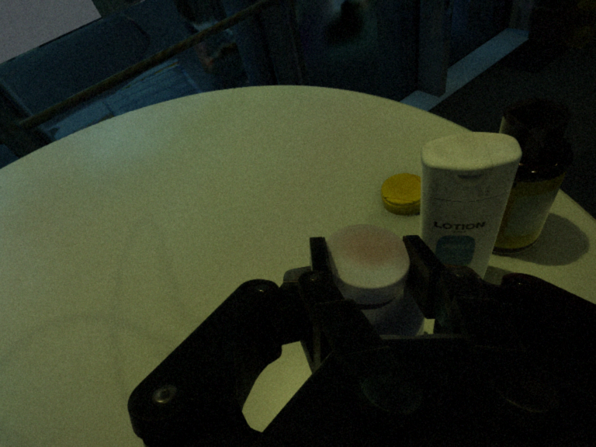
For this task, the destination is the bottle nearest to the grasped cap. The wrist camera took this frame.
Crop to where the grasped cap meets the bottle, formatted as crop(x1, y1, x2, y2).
crop(300, 220, 430, 350)
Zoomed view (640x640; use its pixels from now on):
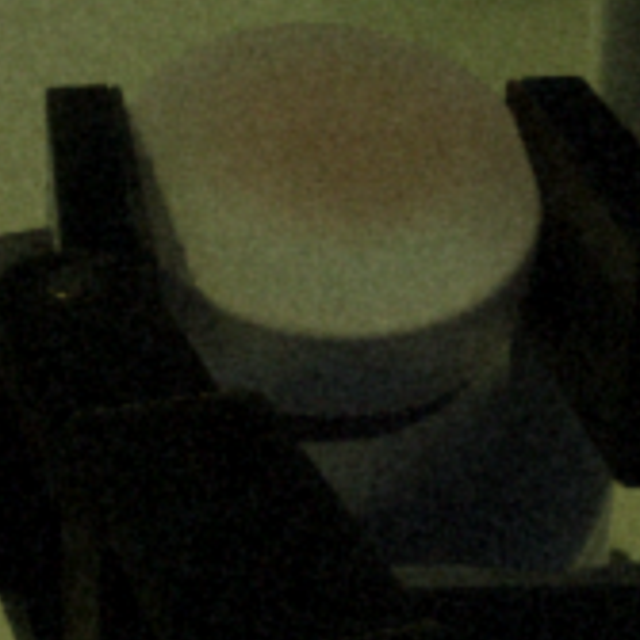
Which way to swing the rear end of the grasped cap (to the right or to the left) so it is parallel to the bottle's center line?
Left
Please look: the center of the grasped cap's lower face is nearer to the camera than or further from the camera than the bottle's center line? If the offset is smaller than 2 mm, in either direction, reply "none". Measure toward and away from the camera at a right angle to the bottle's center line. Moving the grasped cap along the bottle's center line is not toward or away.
none
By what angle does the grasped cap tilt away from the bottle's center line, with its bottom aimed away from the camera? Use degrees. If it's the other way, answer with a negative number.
-6
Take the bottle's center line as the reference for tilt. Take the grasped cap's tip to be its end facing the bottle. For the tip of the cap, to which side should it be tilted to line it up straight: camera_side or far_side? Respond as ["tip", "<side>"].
["tip", "far_side"]
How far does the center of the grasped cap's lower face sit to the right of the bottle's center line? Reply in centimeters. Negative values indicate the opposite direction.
-0.04
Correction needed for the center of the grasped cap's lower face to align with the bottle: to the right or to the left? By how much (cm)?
Right, 0.04 cm
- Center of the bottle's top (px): [325, 284]
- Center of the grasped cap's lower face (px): [314, 247]
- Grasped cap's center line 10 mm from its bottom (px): [323, 178]
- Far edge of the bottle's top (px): [301, 147]
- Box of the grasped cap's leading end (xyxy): [109, 102, 526, 420]
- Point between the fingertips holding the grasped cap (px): [305, 173]
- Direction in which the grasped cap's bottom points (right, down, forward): [0.04, 0.74, 0.68]
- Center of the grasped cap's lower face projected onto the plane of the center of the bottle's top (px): [320, 284]
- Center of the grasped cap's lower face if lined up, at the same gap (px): [318, 247]
